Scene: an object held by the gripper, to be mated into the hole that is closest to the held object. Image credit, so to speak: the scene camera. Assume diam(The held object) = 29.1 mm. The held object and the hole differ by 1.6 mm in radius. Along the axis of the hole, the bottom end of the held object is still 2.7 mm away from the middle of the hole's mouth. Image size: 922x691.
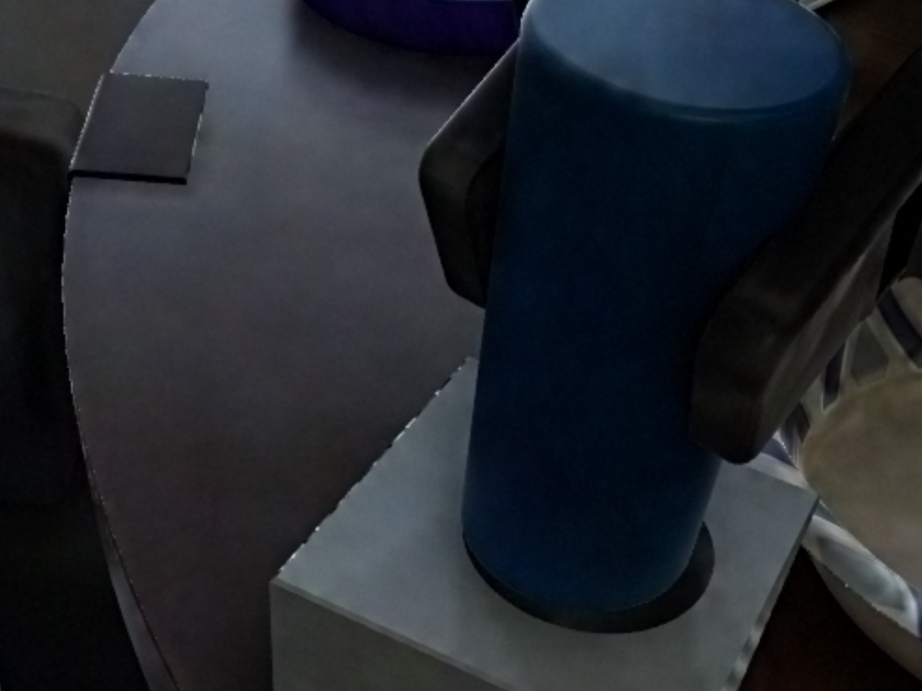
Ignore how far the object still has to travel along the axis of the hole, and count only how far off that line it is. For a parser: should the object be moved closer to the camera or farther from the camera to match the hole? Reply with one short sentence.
It should be moved farther from the camera.
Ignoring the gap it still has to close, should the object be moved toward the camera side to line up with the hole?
No
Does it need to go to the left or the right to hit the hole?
right
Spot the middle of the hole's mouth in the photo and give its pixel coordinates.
(589, 538)
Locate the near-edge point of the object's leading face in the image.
(555, 612)
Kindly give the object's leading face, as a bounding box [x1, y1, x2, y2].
[459, 449, 690, 615]
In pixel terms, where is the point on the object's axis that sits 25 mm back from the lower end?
(613, 363)
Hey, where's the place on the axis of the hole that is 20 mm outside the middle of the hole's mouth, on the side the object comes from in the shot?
(619, 412)
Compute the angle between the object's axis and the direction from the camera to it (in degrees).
47
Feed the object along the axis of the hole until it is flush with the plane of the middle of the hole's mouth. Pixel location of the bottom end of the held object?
(572, 543)
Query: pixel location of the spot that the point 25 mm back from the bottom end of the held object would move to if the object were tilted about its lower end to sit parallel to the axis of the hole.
(614, 362)
